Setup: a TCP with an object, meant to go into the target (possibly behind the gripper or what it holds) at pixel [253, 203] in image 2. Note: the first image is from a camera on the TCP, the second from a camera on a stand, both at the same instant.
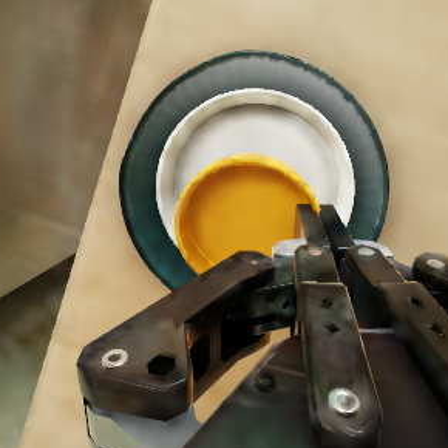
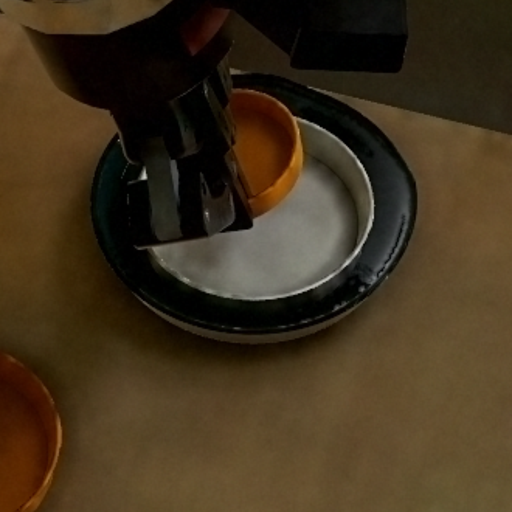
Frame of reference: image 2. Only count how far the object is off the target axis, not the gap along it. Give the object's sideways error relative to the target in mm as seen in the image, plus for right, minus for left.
-9 mm
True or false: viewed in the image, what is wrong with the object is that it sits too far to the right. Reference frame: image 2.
False
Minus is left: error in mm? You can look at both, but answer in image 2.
-9 mm
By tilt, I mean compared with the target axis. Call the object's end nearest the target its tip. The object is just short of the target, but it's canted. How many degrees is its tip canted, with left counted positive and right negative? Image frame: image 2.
-13°
